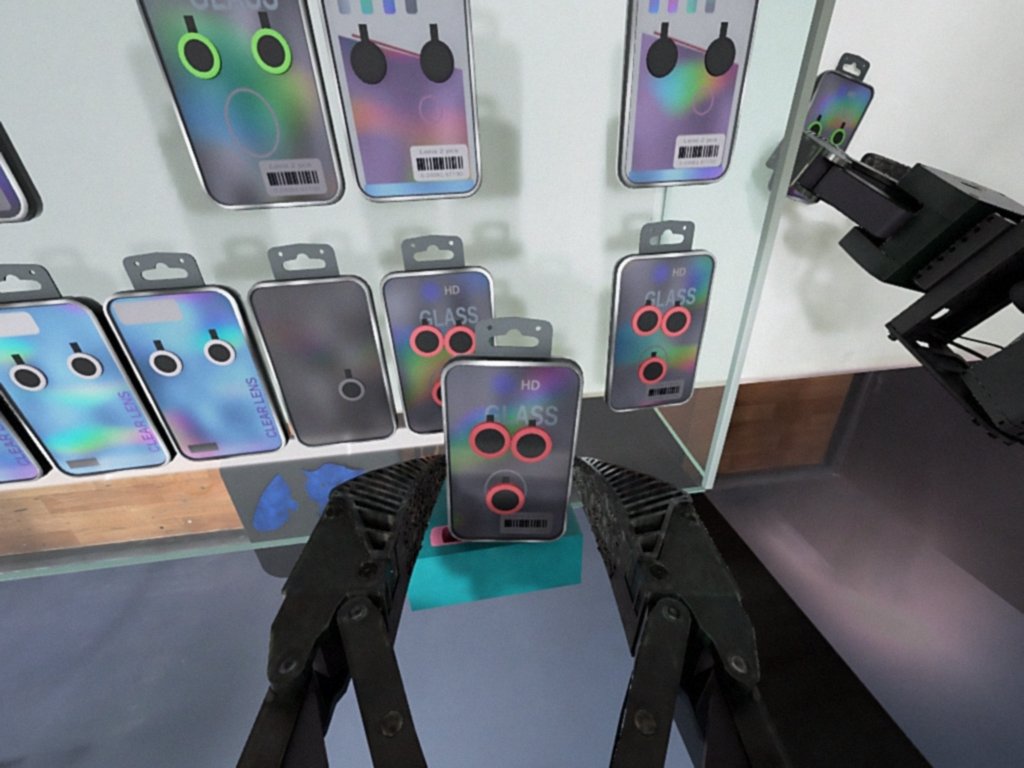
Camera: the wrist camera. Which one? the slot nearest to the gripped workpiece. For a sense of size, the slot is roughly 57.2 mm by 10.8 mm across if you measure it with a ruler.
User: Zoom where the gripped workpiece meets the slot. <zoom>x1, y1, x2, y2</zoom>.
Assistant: <zoom>300, 230, 760, 690</zoom>
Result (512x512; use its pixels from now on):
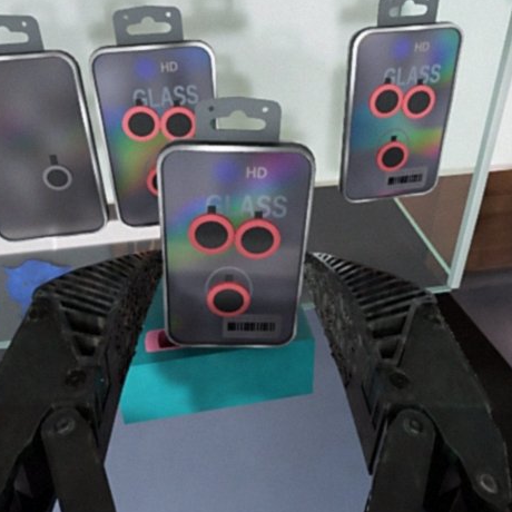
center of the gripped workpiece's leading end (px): (230, 340)
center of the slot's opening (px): (220, 331)
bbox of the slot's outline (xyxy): [157, 314, 281, 348]
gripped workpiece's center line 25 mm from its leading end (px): (232, 295)
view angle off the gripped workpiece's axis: 43°
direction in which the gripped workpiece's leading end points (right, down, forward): [-0.03, 0.90, 0.43]
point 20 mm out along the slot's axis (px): (217, 298)
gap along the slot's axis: 5.4 mm
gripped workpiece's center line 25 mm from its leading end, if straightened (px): (227, 296)
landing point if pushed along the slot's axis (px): (231, 349)
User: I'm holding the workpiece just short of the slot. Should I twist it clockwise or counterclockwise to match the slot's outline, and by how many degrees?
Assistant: Counterclockwise, 7 degrees.
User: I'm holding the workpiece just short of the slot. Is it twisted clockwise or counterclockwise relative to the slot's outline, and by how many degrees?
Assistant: Clockwise, 7 degrees.
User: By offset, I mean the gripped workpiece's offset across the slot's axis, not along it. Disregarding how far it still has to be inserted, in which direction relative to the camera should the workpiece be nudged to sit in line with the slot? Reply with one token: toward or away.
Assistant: away
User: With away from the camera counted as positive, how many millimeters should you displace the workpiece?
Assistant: 11.1 mm
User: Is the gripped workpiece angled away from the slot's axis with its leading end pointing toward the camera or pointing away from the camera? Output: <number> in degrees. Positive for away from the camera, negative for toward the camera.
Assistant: -1
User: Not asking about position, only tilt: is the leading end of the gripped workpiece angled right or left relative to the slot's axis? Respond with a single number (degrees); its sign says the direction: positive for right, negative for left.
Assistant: -5
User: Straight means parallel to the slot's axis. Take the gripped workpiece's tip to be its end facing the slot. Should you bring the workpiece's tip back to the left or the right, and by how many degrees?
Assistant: The right, 5°
